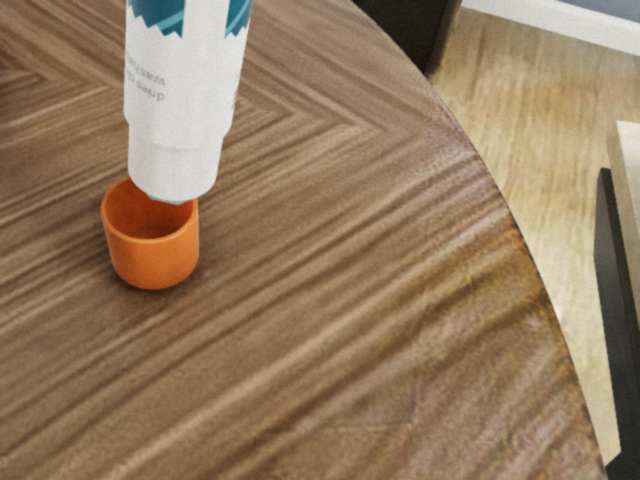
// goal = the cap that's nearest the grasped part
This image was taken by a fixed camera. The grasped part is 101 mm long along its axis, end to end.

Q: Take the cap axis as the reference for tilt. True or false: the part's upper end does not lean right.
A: false
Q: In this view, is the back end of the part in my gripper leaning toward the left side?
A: No
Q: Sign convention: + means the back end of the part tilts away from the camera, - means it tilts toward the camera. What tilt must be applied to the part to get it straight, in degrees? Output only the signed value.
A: -2
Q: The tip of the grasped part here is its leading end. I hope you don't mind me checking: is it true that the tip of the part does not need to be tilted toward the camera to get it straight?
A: Yes
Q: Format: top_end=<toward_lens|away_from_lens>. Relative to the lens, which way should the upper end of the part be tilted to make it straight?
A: top_end=toward_lens
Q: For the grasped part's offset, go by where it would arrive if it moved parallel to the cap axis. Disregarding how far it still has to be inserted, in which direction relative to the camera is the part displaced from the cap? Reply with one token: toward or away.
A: away
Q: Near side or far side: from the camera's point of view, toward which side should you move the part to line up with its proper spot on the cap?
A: Near side
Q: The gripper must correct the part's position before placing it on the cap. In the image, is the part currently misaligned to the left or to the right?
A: To the right
